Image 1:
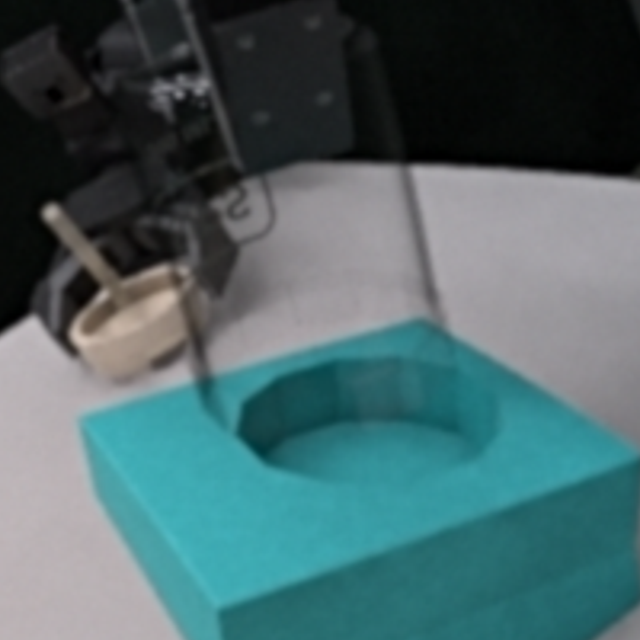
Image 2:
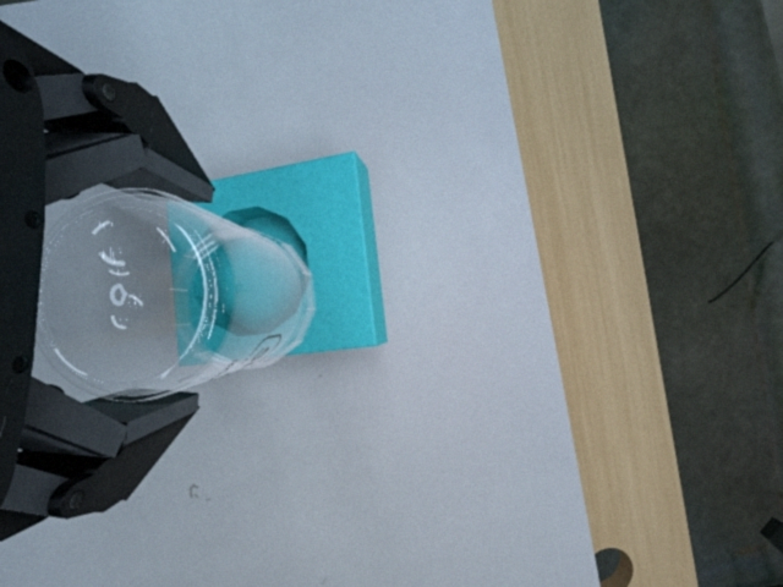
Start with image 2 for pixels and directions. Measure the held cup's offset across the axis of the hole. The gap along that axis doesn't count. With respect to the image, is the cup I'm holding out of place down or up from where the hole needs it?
down
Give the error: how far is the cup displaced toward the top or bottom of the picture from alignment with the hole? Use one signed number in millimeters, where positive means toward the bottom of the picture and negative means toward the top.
+16.2 mm
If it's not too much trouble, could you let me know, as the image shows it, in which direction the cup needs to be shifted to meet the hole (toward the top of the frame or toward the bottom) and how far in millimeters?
Toward the top of the frame, 16.2 mm
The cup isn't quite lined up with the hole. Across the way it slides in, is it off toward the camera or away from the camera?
toward
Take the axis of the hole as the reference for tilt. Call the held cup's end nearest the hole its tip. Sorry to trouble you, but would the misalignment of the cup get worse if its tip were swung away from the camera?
Yes
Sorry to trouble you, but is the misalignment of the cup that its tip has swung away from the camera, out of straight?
Yes
